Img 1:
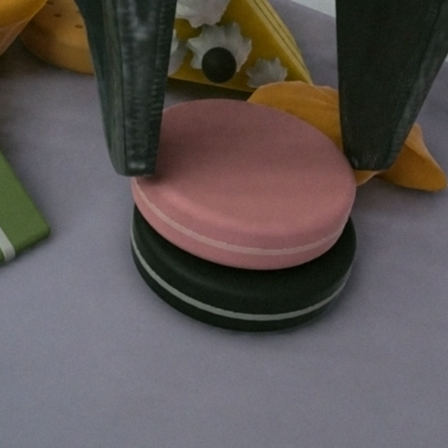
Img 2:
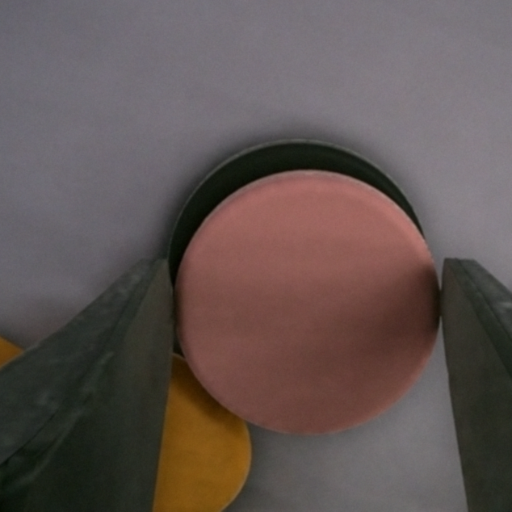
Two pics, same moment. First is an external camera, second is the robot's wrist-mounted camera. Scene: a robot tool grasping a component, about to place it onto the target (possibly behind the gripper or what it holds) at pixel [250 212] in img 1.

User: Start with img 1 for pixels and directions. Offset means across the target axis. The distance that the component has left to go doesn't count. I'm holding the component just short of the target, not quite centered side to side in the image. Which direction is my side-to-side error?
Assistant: Leftward.

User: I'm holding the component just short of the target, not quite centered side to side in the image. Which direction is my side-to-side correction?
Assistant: Rightward.

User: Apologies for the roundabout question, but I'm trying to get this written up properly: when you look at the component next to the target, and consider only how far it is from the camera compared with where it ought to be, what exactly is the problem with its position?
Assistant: It's too far from the camera

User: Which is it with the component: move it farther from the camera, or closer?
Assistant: Move it closer to the camera, 2 mm.
